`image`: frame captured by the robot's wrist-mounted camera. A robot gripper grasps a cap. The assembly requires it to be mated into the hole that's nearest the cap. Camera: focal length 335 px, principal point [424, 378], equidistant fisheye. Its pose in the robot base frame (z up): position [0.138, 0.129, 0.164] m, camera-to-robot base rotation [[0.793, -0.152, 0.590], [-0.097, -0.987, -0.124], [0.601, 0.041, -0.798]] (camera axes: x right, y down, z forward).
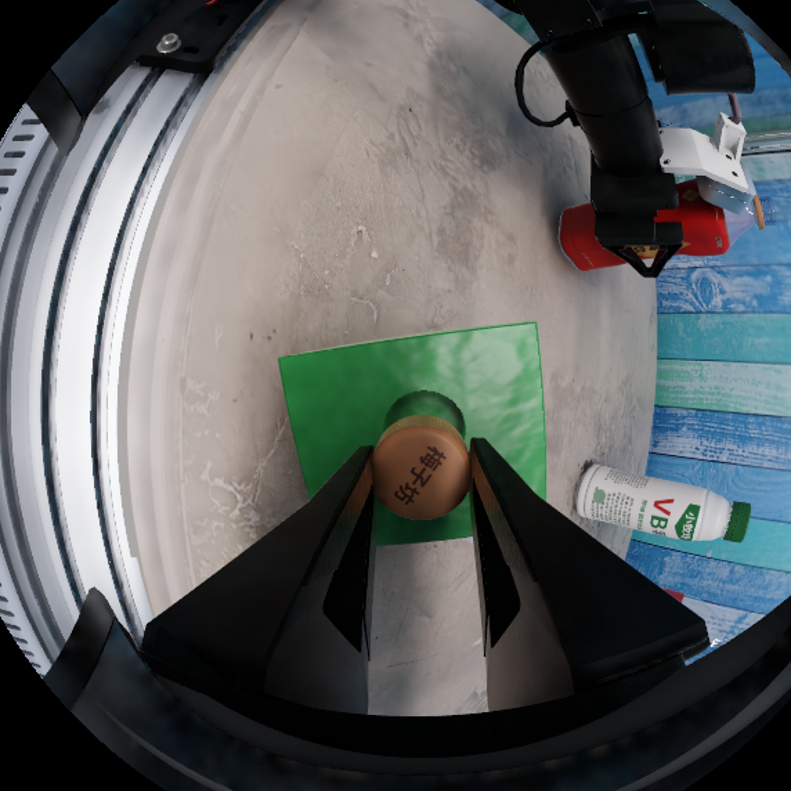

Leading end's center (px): [421, 459]
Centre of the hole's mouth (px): [424, 431]
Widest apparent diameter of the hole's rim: 83 px
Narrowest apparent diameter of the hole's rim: 78 px
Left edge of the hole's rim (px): [383, 428]
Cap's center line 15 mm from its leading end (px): [420, 476]
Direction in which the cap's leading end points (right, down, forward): [0.01, -0.09, 1.00]
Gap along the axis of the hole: 24 mm
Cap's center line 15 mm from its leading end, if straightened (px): [420, 479]
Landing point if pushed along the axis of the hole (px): [422, 436]

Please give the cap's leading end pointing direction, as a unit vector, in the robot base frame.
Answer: [0.61, -0.04, -0.79]

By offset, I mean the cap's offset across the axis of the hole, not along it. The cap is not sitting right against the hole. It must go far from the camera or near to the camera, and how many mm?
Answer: Near to the camera, by 2 mm.

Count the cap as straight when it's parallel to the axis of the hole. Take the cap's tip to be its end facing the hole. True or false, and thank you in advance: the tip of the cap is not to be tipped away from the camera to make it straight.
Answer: True

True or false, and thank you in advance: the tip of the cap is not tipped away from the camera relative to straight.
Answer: False

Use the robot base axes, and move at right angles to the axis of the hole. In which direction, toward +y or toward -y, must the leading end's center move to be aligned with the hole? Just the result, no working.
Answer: +y
